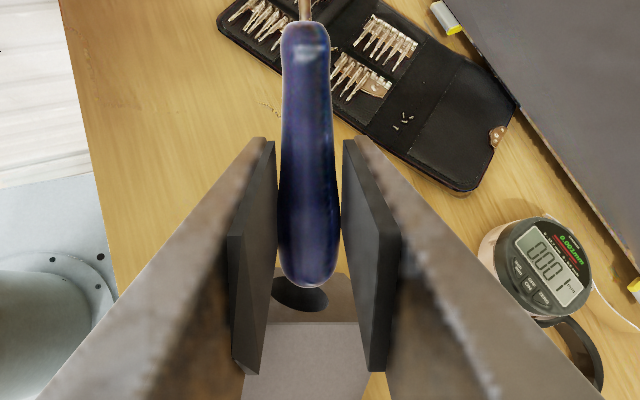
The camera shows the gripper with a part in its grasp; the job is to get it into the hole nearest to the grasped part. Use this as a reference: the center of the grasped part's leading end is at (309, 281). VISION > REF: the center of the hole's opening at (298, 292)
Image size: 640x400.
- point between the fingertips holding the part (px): (310, 185)
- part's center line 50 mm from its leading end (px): (303, 111)
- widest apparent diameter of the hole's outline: 64 px
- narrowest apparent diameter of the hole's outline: 31 px
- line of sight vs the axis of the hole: 62.4 deg
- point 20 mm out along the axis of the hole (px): (315, 241)
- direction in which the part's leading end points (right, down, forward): [0.02, 0.96, 0.27]
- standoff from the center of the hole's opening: 12.0 mm
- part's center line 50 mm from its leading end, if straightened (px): (362, 120)
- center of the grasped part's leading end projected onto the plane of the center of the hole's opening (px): (298, 314)
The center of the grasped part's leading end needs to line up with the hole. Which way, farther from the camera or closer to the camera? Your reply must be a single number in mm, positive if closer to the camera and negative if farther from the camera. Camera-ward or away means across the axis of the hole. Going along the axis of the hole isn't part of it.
-13.6
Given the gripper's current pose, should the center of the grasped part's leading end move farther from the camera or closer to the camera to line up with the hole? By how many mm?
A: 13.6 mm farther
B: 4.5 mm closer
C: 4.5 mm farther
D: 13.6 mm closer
A
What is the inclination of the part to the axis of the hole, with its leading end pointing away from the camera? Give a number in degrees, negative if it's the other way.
5.7
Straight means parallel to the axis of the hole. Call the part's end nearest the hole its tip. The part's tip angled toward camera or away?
away
